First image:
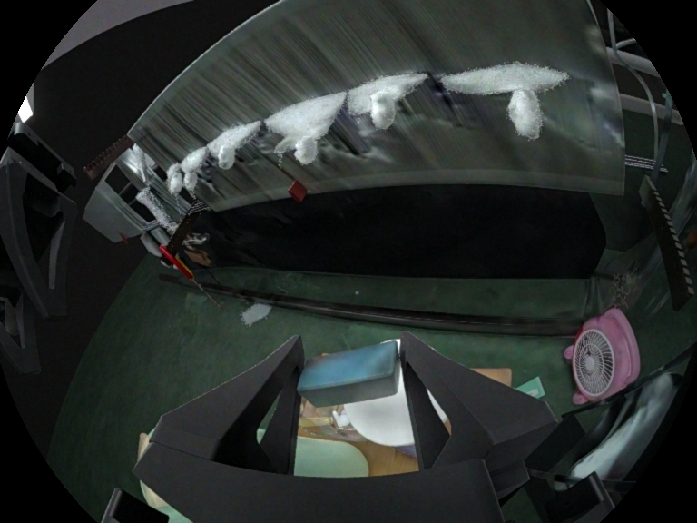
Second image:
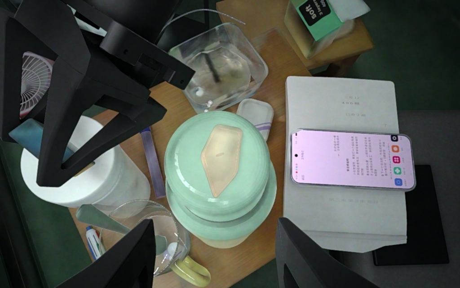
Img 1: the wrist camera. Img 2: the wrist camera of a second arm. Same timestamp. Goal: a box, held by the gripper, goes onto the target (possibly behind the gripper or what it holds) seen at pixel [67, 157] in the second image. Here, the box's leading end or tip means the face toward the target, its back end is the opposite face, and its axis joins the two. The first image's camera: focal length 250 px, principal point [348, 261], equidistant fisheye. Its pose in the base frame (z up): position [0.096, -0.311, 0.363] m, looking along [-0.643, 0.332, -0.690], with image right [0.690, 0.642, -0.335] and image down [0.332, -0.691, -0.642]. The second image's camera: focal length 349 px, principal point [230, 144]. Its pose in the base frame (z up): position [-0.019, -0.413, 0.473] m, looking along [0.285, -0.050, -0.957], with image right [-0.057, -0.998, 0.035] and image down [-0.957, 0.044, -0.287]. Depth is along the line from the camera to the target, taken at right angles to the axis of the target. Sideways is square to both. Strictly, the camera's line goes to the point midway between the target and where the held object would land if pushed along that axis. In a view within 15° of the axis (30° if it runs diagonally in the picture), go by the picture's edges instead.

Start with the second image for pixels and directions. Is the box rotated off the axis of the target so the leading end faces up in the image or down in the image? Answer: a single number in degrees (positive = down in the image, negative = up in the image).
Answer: -5

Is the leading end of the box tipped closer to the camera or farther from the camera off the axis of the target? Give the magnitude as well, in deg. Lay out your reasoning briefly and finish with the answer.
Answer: Leading end at [65, 154]
20 mm back along its center line: [46, 146]
If it were straight, that would be at [51, 145]
The difference has a component of 4.1 px farther from the camera
At about 1.53 px/mm, that's 4.1 / 1.53 = 2.7 mm
Its back end leans asin(2.7 / 20) = 8° that way, so its leading end points closer to the camera
Answer: 8° closer

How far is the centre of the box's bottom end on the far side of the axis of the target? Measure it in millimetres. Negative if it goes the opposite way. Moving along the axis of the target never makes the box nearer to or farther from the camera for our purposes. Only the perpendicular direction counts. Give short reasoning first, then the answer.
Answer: The second image: leading end at [65, 154], target at [67, 157]
The first image: leading end at [358, 387], target at [396, 390]
Let g be the gap along the axis, d the offset away from the second image's camera, and s the offset downward in the second image
s ≈ -0.8 mm
In the second image it looks 2.3 mm out along the axis: 0.45 g + 0.89 d = 2.3
In the first image it looks -13.7 mm across the axis (right is positive): 0.94 d + 0.35 s = -13.7
Solving: g = 33.3 mm, d = -14.3 mm
Answer: -14.3
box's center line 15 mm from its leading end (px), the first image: [351, 376]
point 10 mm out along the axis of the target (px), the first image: [393, 386]
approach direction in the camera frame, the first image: [0.33, 0.64, 0.69]
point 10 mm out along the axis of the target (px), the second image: [61, 153]
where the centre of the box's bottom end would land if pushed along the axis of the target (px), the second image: [83, 165]
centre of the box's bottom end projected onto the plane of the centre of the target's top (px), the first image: [374, 398]
